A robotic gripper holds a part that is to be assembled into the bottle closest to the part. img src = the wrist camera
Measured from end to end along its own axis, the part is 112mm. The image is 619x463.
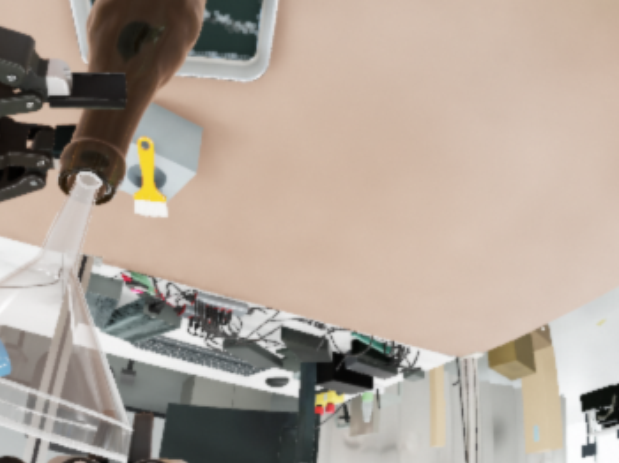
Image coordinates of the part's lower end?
(89, 179)

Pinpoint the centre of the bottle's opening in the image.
(85, 187)

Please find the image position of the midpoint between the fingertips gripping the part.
(128, 436)

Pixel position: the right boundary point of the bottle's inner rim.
(106, 194)

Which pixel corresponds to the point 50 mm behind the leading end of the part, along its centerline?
(51, 275)

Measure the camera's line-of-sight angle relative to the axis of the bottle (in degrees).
54°

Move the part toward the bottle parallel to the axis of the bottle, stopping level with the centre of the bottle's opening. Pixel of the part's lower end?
(90, 175)

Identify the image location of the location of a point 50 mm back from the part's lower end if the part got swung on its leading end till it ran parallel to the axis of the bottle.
(58, 276)

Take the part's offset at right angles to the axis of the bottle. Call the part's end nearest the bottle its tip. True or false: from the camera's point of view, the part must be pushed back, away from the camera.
True

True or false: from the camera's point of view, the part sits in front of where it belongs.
True

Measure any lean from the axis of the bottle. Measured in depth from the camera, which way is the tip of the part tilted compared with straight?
Toward the camera

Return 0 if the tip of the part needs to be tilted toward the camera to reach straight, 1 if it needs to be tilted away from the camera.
1

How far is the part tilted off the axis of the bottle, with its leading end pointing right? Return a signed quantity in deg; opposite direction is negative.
3

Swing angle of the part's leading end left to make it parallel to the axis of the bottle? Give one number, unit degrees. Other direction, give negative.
3
